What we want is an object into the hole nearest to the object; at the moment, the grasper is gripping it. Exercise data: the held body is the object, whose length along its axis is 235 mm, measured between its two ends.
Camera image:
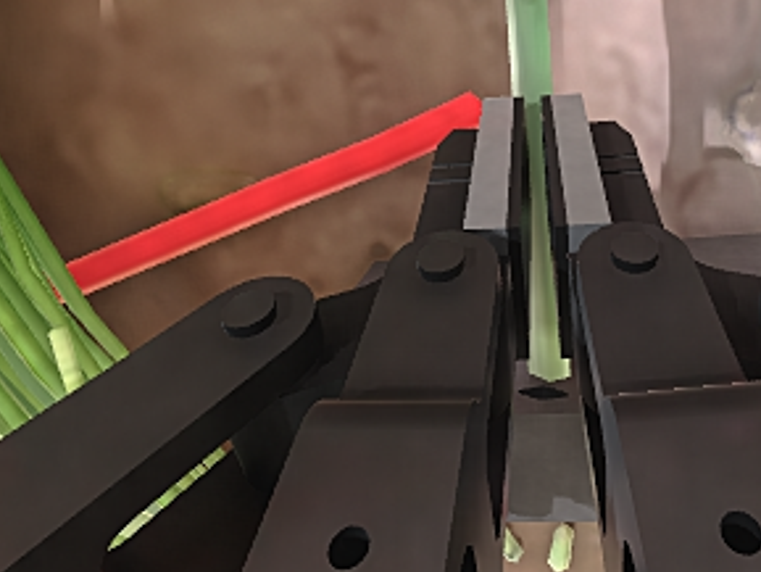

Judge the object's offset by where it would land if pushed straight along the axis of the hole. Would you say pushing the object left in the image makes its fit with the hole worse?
No
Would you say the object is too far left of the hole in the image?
No
